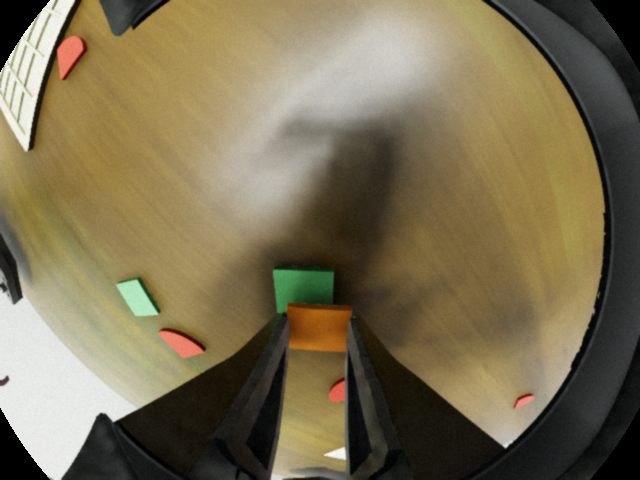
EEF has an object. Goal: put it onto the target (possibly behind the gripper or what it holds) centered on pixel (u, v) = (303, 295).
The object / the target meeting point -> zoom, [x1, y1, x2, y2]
[260, 230, 410, 380]
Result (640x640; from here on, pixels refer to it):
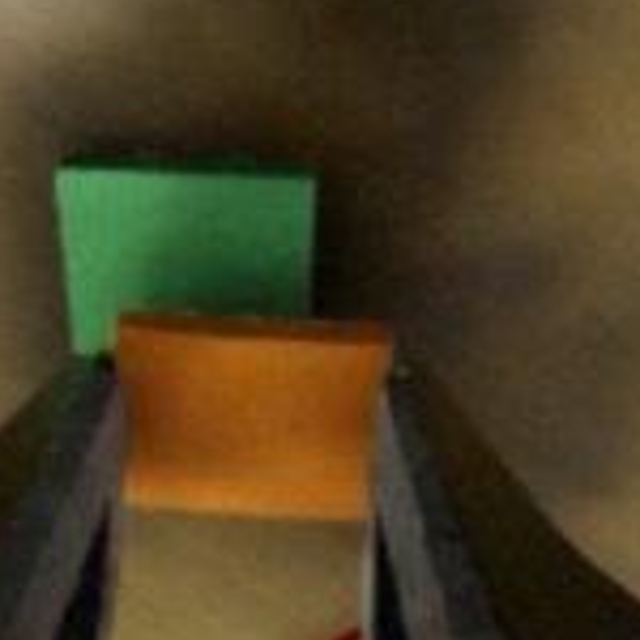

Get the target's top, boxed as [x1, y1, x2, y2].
[52, 166, 316, 377]

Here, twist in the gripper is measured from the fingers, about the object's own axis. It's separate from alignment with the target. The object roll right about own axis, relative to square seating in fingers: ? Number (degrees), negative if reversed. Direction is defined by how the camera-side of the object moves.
0

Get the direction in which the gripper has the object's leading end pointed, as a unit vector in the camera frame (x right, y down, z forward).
[0.06, -0.44, 0.90]

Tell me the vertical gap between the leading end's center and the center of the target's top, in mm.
9.2

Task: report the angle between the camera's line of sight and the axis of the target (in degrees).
39

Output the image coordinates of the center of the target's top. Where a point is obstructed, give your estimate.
(186, 279)

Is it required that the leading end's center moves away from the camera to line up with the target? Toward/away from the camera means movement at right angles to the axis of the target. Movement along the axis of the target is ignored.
no

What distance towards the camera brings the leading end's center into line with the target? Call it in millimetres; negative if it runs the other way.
7.9
